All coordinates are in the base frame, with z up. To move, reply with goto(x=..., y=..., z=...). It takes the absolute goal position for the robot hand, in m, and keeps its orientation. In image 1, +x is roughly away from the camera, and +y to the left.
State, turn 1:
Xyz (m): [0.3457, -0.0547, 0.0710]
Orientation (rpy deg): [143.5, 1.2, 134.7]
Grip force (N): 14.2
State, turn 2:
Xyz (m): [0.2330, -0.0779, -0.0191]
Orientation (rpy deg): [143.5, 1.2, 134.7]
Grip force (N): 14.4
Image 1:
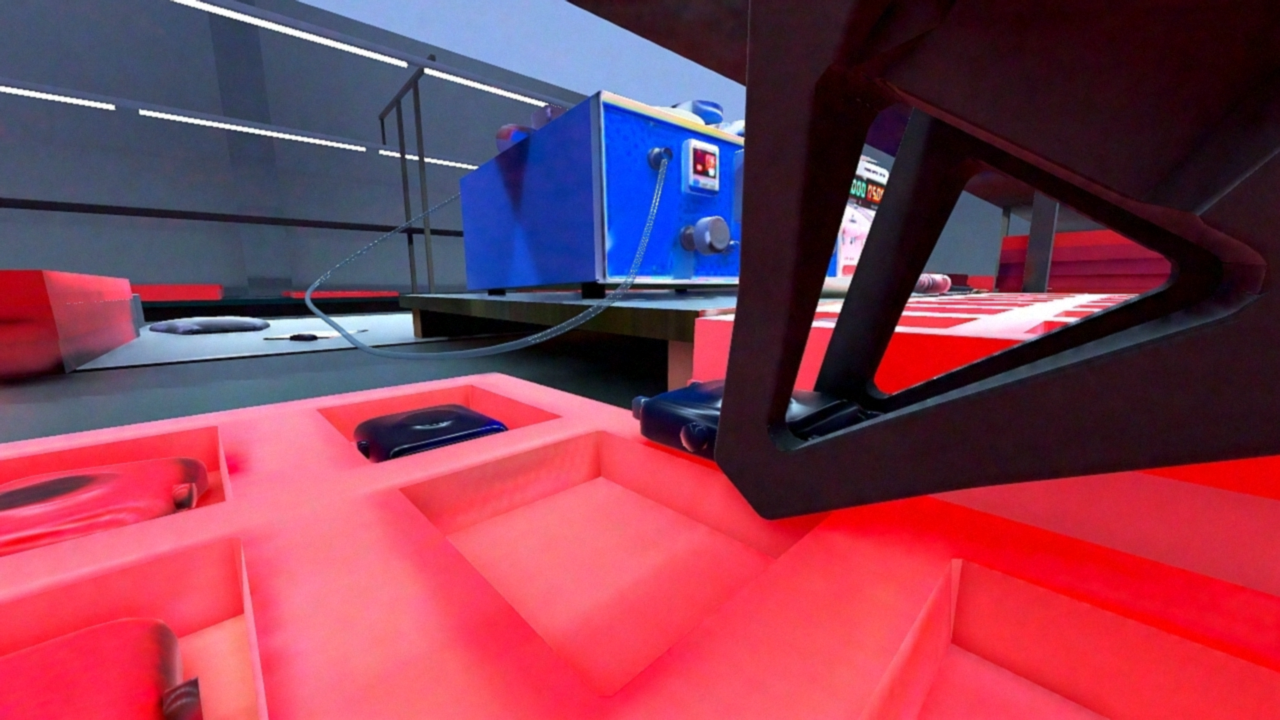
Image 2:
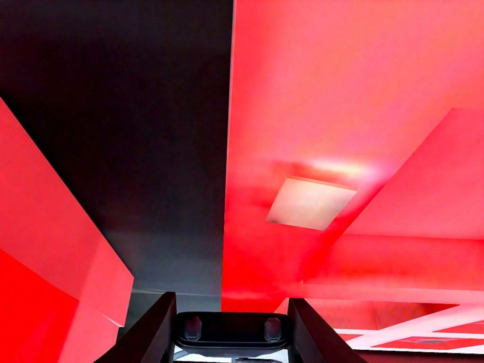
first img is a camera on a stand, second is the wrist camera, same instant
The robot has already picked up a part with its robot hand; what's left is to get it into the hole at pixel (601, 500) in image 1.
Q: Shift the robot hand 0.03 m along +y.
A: goto(x=0.2330, y=-0.0479, z=-0.0191)
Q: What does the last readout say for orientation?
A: [143.5, 1.2, 134.7]
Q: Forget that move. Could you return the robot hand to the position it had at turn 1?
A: goto(x=0.3457, y=-0.0547, z=0.0710)
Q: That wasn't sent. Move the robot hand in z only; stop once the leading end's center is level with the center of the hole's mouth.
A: goto(x=0.2330, y=-0.0779, z=-0.0223)
